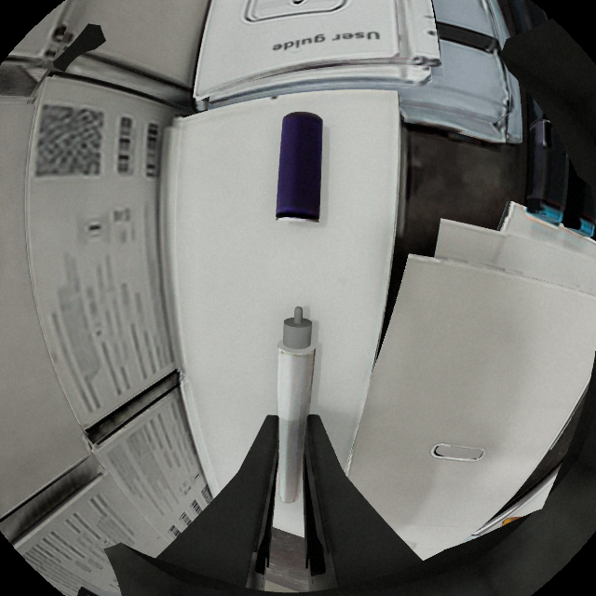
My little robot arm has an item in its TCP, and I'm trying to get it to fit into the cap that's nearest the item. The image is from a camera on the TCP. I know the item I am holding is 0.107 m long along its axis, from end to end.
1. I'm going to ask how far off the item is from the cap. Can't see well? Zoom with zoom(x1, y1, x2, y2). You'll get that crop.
zoom(130, 140, 410, 420)
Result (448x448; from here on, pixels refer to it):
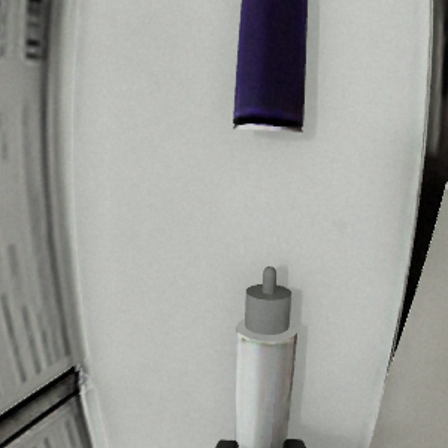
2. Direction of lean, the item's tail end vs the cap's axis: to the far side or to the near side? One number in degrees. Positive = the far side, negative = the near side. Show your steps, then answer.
Leading end at (270, 266)
30 mm back along its center line: (263, 393)
If it were straight, that would be at (263, 390)
The difference has a component of 3.1 px to the near side
At about 2.58 px/mm, that's 3.1 / 2.58 = 1.2 mm
Its tail end leans asin(1.2 / 30) = 2° that way, so its leading end points to the far side
Final answer: -2
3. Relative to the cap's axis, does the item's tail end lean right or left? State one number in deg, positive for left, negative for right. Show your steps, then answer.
Leading end at (270, 266)
30 mm back along its center line: (263, 393)
If it were straight, that would be at (263, 390)
The difference has a component of 0.1 px right
At about 4.43 px/mm, that's 0.1 / 4.43 = 0.0 mm
Its tail end leans asin(0.0 / 30) = 0° that way
Final answer: 0
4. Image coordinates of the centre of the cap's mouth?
(267, 130)
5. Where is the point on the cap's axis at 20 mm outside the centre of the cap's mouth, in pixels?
(262, 234)
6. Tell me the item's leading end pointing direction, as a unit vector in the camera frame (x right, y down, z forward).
[0.05, -0.96, -0.26]
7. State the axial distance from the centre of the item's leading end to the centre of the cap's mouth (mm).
26.5
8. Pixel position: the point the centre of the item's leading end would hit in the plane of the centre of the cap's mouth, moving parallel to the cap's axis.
(277, 130)
